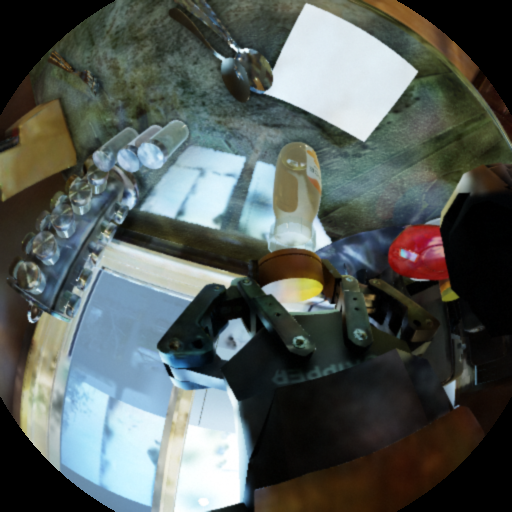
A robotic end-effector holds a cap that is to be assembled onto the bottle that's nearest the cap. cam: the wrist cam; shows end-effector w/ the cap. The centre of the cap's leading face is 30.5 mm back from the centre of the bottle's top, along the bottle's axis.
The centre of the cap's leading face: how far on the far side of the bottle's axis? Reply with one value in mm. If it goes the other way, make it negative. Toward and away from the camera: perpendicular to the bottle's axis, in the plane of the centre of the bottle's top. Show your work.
Leading end at x=288, y=266, bottle at x=291, y=247
Gap along the axis ≈ 30.5 mm
Pushed straight on, it lands at x=291, y=237
Its miss has a component of 10.0 px closer to the camera
Scale that way ≈ 0.64 px/mm
Offset = 10.0 / 0.64 = 15.6 mm
Answer: -15.6

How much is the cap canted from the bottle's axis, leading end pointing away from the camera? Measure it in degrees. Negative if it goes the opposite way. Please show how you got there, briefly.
Leading end at x=288, y=266
20 mm back along its center line: x=291, y=288
If it were straight, that would be at x=286, y=288
The difference has a component of 0.1 px closer to the camera
At about 0.53 px/mm, that's 0.1 / 0.53 = 0.2 mm
Its rear end leans asin(0.2 / 20) = 1° that way, so its leading end points farther from the camera
Answer: +1

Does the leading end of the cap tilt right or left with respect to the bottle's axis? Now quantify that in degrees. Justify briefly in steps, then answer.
Leading end at x=288, y=266
20 mm back along its center line: x=291, y=288
If it were straight, that would be at x=286, y=288
The difference has a component of 4.4 px right
At about 1.28 px/mm, that's 4.4 / 1.28 = 3.4 mm
Its rear end leans asin(3.4 / 20) = 10° that way, so its leading end points left
Answer: left, 10°

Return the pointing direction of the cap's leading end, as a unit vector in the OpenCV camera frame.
[0.00, -0.83, 0.56]

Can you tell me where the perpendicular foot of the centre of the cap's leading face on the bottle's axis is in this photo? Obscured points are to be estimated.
x=289, y=275
